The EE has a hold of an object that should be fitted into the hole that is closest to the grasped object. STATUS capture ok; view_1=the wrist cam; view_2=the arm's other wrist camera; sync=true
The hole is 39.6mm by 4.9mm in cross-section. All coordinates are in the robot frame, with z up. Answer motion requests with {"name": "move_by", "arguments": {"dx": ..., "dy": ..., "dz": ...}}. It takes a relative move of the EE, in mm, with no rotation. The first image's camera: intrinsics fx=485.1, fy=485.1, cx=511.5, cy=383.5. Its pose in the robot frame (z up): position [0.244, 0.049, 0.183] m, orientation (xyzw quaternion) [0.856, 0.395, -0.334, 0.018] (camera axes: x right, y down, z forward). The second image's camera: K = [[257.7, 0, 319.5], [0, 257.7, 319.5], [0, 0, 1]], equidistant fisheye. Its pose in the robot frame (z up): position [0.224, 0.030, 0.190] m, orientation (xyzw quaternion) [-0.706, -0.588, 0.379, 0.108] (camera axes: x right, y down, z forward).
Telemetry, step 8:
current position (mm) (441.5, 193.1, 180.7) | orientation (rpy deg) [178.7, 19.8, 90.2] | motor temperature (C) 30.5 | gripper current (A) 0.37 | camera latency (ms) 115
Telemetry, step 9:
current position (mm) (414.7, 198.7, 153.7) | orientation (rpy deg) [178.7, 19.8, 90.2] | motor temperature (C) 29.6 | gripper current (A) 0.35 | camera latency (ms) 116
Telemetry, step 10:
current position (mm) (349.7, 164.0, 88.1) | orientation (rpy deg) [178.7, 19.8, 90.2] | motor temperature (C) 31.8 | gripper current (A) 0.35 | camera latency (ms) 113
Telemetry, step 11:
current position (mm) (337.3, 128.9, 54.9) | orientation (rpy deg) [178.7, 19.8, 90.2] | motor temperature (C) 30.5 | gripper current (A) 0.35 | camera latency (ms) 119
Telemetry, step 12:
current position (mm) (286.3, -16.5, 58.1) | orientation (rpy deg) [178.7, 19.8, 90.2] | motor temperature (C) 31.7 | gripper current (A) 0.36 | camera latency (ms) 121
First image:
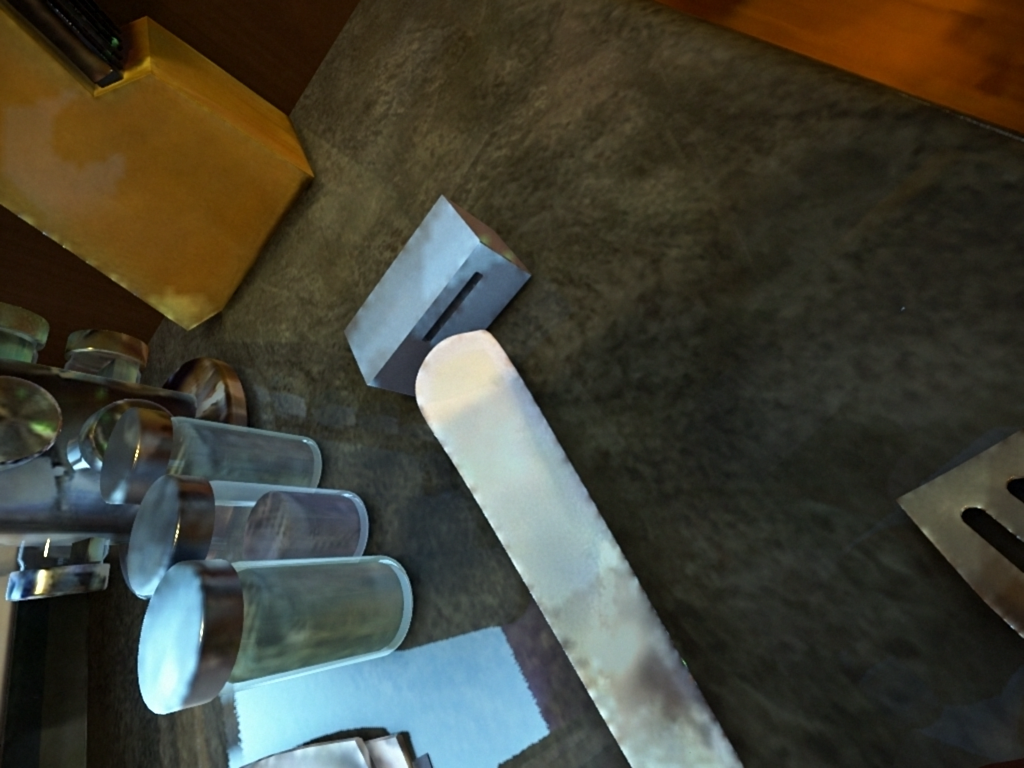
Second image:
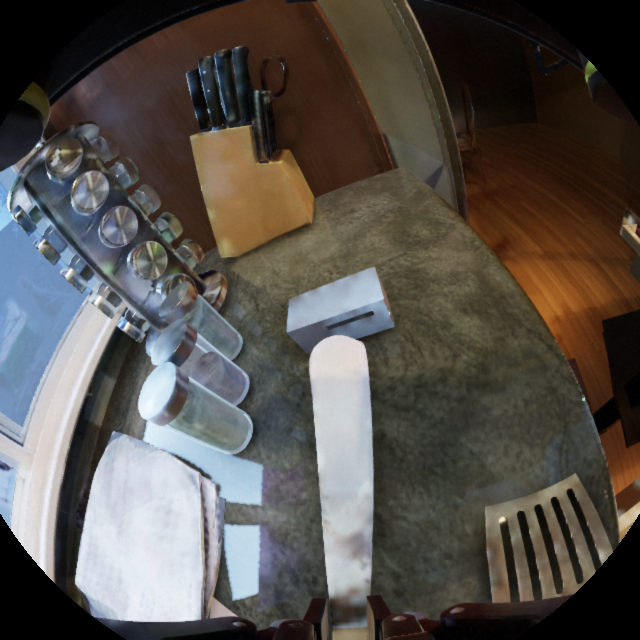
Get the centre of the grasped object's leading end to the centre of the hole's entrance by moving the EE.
{"name": "move_by", "arguments": {"dx": -18.6, "dy": 8.4, "dz": -8.8}}
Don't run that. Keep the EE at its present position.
{"name": "move_by", "arguments": {"dx": 0.0, "dy": 0.0, "dz": 0.0}}
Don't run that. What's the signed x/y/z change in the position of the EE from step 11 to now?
(-51.0, -145.4, 3.2)
